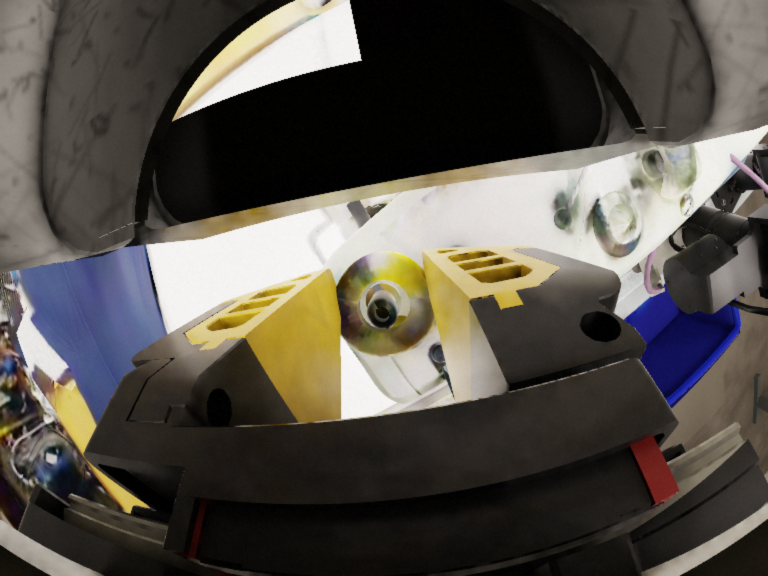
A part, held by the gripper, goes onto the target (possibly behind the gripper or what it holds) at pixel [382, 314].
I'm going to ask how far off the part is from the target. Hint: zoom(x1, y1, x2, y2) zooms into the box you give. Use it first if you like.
zoom(320, 210, 470, 360)
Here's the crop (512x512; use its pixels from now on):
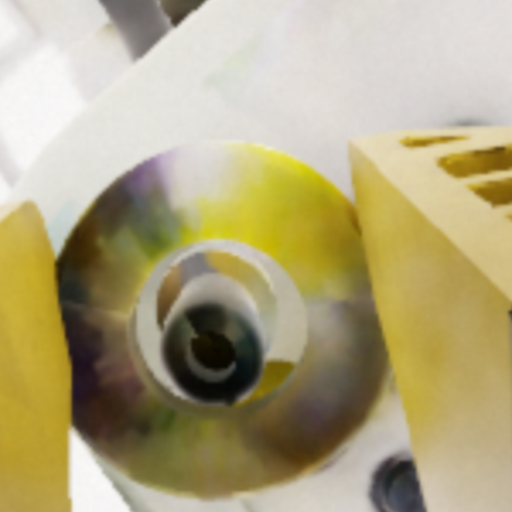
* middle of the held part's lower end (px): (217,319)
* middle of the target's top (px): (212,356)
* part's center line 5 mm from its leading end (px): (214,330)
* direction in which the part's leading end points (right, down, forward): [0.05, -0.16, 0.99]
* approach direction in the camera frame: [0.03, -0.14, 0.99]

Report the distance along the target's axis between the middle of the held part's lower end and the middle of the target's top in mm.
Hard to tell when looking along the axis: probably 0 to 7 mm. A side view would settle it.
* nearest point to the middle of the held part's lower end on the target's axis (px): (211,360)
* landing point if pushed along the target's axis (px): (217,316)
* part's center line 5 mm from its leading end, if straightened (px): (215,328)

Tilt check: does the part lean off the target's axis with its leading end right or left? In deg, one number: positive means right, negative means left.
1

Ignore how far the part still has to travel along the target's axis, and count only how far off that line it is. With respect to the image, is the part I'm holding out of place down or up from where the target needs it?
up

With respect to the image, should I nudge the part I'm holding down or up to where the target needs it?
down
